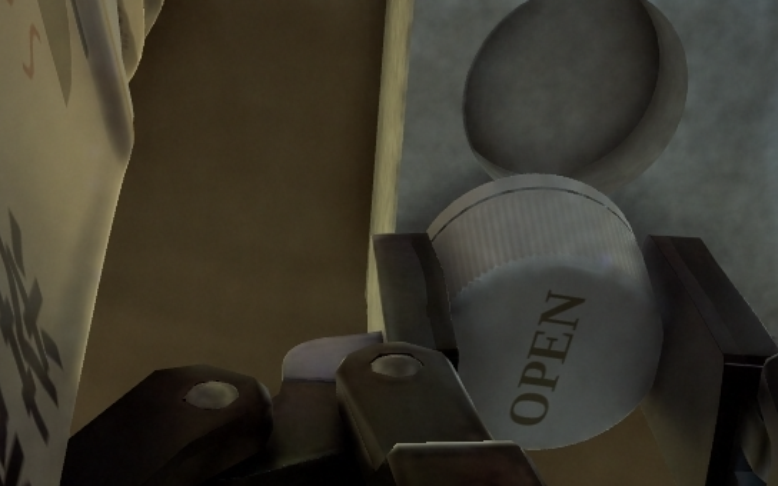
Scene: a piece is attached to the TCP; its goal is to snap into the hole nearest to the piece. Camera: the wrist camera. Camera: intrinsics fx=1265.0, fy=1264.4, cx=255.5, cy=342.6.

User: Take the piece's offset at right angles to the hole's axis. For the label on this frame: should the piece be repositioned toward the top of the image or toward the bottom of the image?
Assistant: Top
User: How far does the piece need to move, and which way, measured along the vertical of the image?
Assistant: 21.2 mm toward the top
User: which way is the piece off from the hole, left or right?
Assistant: left
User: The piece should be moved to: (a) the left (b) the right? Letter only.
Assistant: b
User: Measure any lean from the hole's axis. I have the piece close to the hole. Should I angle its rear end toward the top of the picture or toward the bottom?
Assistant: Top
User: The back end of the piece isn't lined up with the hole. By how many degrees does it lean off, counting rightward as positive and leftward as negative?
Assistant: -4°
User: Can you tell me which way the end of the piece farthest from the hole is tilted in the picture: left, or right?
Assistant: Left
